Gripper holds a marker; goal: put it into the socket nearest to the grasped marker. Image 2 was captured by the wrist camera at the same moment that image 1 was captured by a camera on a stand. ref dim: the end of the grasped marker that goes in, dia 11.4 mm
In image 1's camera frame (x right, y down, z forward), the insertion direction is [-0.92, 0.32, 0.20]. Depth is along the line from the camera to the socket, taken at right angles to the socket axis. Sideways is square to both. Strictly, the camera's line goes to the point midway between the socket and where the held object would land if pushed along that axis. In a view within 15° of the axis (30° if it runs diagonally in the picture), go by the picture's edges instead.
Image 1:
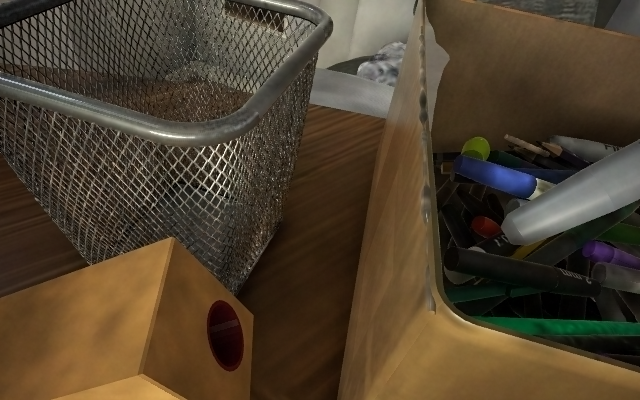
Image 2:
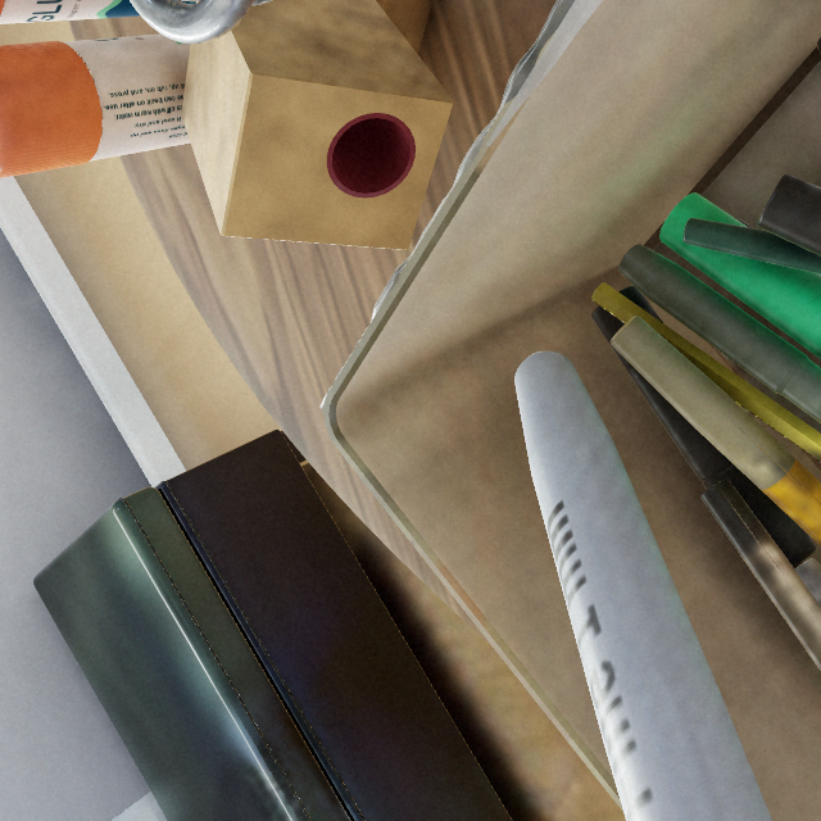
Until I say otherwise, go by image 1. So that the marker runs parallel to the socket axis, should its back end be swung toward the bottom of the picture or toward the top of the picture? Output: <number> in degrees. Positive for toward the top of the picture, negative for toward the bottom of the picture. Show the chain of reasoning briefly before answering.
Leading end at (505, 235)
20 mm back along its center line: (589, 194)
If it were straight, that would be at (592, 209)
The difference has a component of 15.3 px toward the top of the picture
At about 4.46 px/mm, that's 15.3 / 4.46 = 3.4 mm
Its back end leans asin(3.4 / 20) = 10° that way, so its leading end points toward the bottom of the picture
Final answer: -10
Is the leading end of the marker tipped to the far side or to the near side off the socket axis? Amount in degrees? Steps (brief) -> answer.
If it were straight, the marker would be seen about 100° from end-on
It's seen about 90° from end-on
Its back end leans 100 - 90 = 10° to the near side, so its leading end points to the far side
Final answer: Far side, 10 degrees
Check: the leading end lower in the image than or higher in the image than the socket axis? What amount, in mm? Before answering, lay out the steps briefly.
Leading end at (505, 235), socket at (226, 334)
Gap along the axis ≈ 75.4 mm
Pushed straight in, it lands at (232, 317)
Its miss has a component of 15.0 px toward the top of the picture
Scale that way ≈ 3.76 px/mm
Offset = 15.0 / 3.76 = 4.0 mm
Final answer: Higher, 4.0 mm
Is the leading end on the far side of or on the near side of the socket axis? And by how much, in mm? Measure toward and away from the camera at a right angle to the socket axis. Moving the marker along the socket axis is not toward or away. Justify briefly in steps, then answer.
Image 1: leading end at (505, 235), socket at (226, 334)
Image 2: leading end at (540, 364), socket at (371, 156)
Let g be the gap along the axis, d the offset away from image 1's camera, and s the offset downward in image 1
s ≈ -4.0 mm
In image 1 it looks 68.5 mm out along the axis: 0.88 g + 0.48 d + 0.01 s = 68.5
In image 2 it looks 5.7 mm across the axis (right is positive): 0.99 d - 0.13 s = 5.7
Solving: g = 75.0 mm, d = 5.2 mm
Final answer: Far side, 5.2 mm
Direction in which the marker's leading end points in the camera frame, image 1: [-0.80, 0.50, 0.32]
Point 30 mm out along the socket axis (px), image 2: (418, 235)
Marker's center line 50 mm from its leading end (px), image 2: (634, 634)
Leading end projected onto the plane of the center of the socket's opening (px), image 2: (389, 128)
